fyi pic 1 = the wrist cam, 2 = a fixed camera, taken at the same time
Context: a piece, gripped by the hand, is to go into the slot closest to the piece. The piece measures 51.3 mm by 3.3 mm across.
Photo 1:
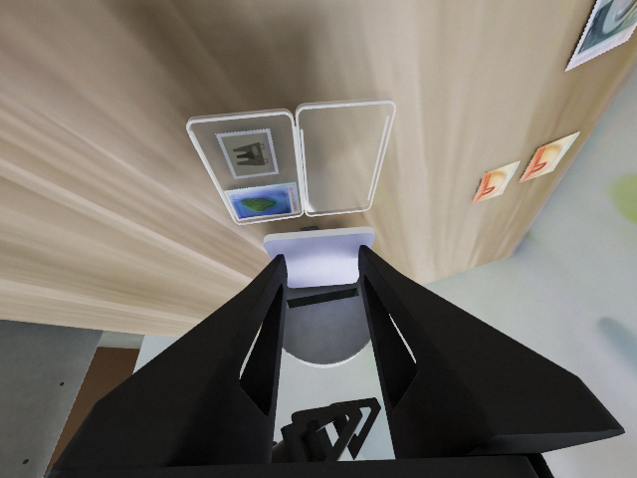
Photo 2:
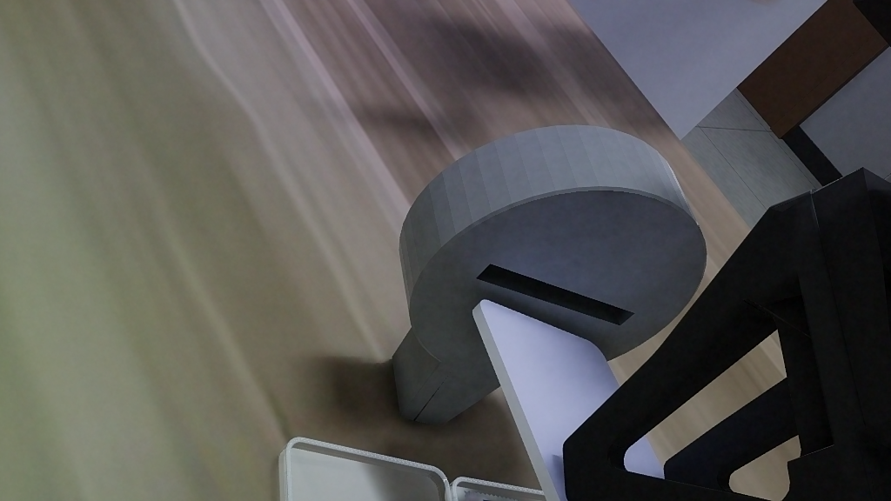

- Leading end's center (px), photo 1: (322, 283)
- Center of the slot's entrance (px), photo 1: (322, 297)
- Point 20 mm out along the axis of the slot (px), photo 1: (322, 286)
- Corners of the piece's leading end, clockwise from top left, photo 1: (291, 284), (353, 279), (354, 283), (291, 288)
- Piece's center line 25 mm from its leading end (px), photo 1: (321, 272)
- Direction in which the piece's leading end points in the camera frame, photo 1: [0.04, 0.48, 0.87]
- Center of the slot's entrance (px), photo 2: (559, 296)
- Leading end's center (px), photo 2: (536, 325)
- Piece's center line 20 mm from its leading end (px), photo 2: (561, 378)
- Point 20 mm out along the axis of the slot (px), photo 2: (577, 354)
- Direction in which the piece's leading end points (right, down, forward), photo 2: [-0.26, -0.67, 0.69]
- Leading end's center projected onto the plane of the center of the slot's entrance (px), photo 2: (534, 314)
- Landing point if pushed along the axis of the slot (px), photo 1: (322, 285)

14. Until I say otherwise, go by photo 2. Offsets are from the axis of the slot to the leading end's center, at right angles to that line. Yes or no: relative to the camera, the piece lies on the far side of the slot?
Yes

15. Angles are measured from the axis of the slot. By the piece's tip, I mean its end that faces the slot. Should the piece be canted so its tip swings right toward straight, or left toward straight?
Right

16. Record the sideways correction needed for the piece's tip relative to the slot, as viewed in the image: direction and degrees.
Right, 7.4°

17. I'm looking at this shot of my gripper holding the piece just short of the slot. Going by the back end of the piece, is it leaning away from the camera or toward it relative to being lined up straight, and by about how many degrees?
Toward the camera, 3.0°

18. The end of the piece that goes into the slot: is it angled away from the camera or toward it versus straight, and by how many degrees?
Away from the camera, 3.0°

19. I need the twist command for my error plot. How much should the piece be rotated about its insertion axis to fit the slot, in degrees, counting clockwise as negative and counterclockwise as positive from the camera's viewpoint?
6.3°

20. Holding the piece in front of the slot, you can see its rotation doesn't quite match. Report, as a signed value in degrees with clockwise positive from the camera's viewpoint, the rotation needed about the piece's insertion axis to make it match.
-6.3 degrees
